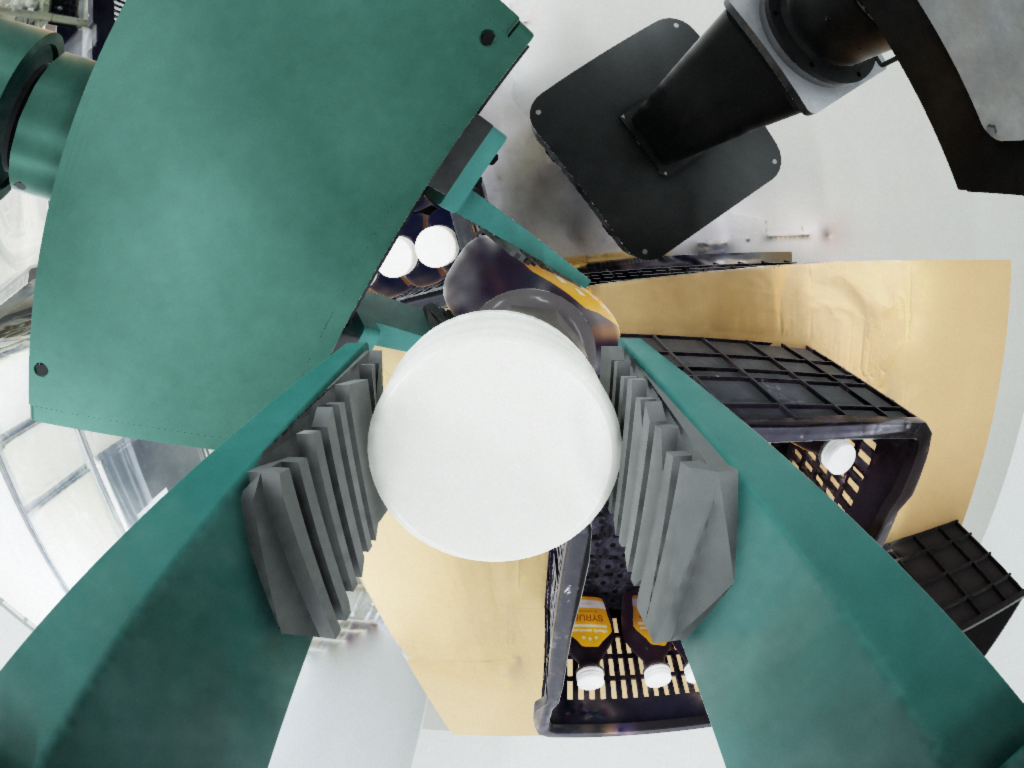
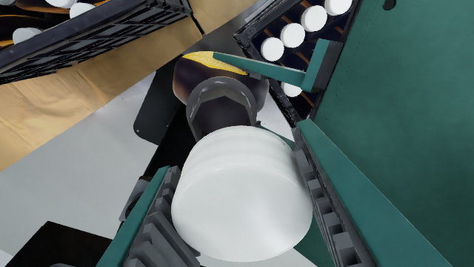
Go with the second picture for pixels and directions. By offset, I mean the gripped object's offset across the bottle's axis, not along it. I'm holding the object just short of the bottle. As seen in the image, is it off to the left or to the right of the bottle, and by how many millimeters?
To the right, 5.5 mm
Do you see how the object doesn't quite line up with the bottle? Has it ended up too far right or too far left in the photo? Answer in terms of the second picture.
It's ended up too far right.
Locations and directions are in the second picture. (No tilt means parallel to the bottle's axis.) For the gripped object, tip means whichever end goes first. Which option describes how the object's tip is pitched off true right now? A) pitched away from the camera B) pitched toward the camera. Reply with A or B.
B
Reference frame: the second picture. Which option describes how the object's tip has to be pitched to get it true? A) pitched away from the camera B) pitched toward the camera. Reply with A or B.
A
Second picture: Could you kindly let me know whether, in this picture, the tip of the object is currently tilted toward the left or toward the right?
The tip is tilted toward the right.
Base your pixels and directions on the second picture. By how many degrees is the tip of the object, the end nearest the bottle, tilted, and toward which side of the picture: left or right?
6° to the right
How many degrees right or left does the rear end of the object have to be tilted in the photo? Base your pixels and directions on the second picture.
6° right.
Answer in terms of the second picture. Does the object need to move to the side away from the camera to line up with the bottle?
No
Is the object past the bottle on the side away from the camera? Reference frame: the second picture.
Yes
